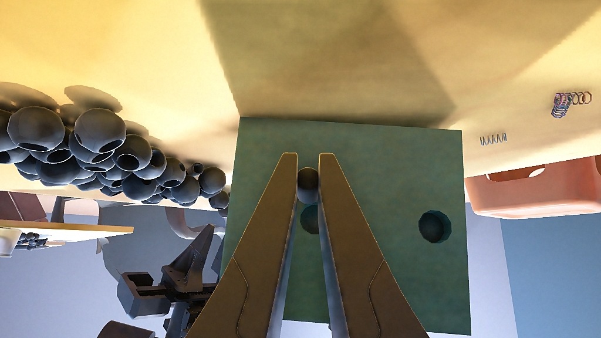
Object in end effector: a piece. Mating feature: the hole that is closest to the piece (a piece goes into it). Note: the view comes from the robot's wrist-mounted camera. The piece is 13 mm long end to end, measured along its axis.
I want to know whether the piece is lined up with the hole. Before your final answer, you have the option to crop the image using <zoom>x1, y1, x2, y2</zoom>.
<zoom>250, 170, 370, 290</zoom>
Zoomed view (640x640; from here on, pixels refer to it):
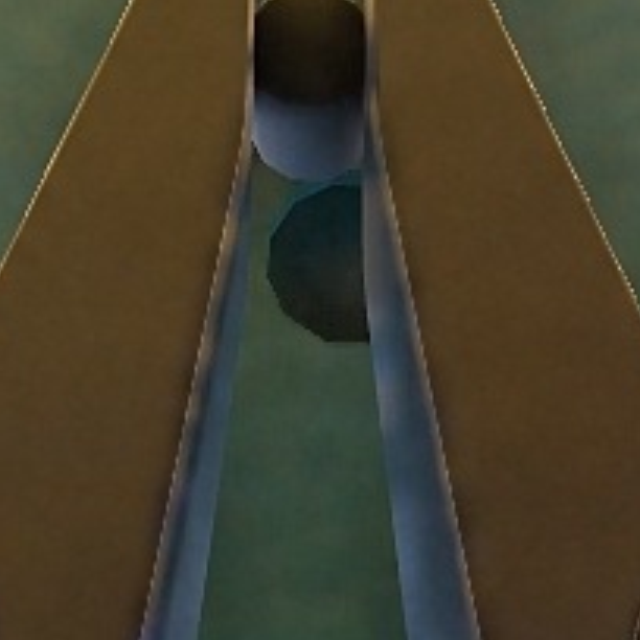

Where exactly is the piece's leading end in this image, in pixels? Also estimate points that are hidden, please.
(311, 126)

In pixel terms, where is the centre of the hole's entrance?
(351, 255)

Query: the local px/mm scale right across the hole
13.6

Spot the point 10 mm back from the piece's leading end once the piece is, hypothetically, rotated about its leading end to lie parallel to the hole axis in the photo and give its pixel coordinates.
(312, 94)

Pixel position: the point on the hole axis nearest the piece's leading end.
(361, 213)

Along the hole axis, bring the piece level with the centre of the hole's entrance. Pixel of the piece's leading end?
(310, 182)

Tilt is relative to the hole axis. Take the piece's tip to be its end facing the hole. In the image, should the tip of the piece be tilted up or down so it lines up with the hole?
up

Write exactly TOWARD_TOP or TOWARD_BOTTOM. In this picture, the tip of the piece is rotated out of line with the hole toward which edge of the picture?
TOWARD_BOTTOM

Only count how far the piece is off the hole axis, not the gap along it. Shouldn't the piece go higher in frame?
No

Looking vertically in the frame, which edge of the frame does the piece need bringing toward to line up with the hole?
The bottom edge

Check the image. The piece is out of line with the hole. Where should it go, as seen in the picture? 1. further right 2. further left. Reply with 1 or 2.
1

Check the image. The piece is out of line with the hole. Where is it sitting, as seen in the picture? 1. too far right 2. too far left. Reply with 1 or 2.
2
